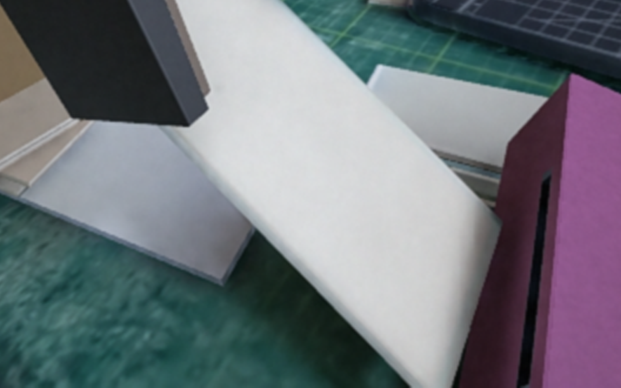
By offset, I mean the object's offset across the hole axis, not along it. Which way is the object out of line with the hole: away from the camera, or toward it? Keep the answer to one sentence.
It is out of line away from the camera.
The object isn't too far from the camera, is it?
Yes, it is.
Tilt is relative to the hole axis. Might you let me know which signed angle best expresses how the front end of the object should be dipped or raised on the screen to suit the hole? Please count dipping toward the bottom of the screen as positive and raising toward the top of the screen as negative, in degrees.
-17°
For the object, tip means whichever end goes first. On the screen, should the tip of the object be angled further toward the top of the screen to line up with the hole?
Yes
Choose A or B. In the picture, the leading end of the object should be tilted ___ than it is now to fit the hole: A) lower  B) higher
B
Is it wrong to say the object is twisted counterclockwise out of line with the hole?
No
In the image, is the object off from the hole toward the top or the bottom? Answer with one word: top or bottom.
bottom
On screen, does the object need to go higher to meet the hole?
Yes
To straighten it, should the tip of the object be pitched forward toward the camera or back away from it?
The tip should be pitched forward toward the camera.
